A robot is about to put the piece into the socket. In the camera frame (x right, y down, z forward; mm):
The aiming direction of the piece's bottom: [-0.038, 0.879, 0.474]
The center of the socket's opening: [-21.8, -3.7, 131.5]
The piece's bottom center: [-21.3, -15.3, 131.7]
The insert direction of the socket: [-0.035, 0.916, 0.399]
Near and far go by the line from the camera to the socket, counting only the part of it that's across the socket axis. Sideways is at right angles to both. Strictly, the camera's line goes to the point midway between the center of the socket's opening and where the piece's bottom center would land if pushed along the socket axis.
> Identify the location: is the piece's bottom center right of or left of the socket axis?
Right
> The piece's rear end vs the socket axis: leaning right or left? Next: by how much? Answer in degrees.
0.6 degrees left
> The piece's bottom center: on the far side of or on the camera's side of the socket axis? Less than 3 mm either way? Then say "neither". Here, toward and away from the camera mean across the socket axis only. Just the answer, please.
Far side
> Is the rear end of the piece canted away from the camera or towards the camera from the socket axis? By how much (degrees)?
4.8 degrees towards
